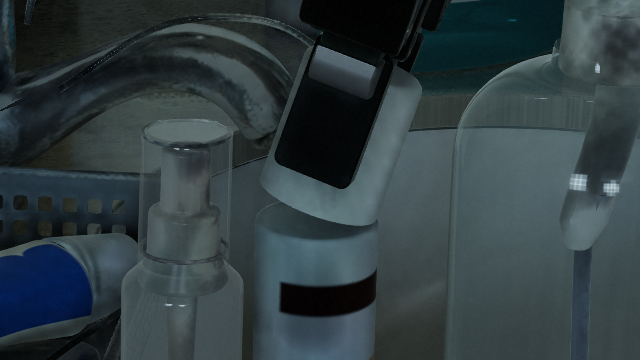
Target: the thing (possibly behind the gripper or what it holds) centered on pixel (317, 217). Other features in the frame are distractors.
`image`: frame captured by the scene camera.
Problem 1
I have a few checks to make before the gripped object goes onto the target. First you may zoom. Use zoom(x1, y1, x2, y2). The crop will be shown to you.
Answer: zoom(230, 100, 440, 310)
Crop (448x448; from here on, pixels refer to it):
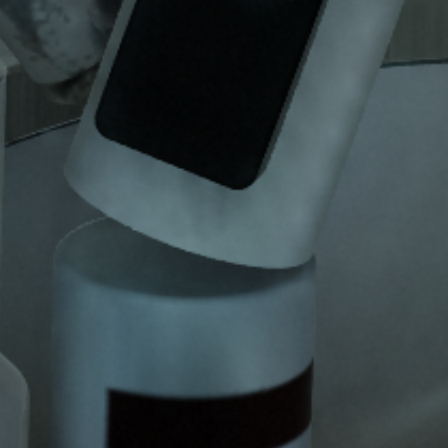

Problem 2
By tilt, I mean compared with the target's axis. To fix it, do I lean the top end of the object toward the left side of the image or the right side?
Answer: Left side

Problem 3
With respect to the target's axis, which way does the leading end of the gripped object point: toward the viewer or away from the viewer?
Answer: Toward

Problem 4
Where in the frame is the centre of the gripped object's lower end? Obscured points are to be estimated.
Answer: (188, 210)

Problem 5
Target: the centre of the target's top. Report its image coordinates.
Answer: (186, 249)

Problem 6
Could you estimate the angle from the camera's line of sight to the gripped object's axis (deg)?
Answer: 73

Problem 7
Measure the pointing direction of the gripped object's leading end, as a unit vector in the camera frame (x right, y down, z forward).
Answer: [-0.32, 0.91, 0.28]

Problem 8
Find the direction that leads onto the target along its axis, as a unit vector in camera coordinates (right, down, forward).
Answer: [-0.03, 0.95, 0.32]

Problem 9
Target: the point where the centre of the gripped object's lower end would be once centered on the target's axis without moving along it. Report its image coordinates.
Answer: (187, 210)

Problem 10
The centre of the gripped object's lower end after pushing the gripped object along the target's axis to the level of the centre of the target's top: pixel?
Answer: (187, 249)
